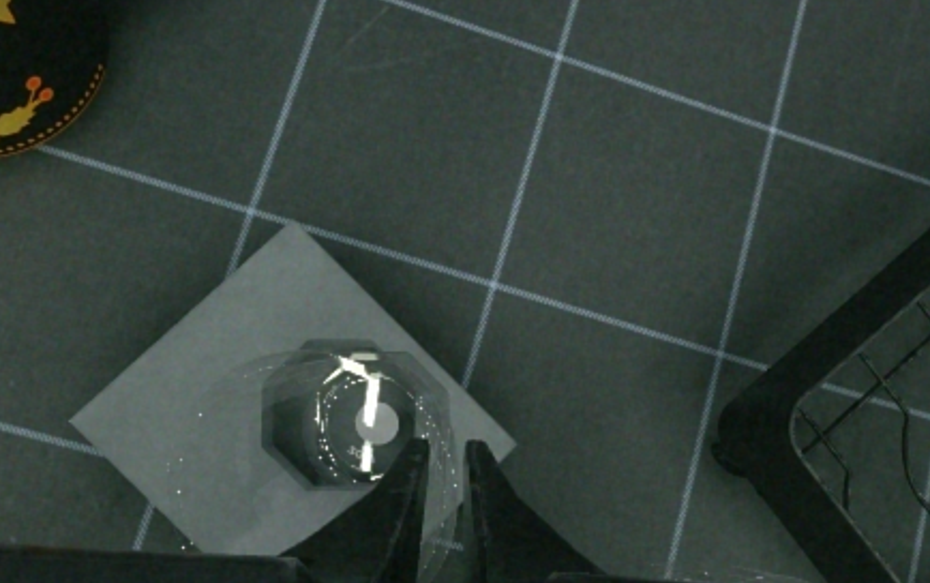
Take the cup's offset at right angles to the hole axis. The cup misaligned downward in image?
Yes

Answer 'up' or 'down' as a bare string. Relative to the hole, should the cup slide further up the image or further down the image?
up

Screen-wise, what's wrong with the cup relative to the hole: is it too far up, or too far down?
It's too far down on the screen.

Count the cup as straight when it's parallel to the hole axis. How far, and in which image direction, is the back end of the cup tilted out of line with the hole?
11° to the left

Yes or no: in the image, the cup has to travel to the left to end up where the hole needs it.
Yes

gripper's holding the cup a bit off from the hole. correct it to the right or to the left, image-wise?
to the left

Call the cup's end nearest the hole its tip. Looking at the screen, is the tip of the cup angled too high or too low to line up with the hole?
Too high

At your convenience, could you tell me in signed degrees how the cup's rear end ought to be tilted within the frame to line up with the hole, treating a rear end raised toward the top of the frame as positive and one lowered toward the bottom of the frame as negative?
+15°

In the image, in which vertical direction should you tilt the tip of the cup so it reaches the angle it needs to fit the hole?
Down
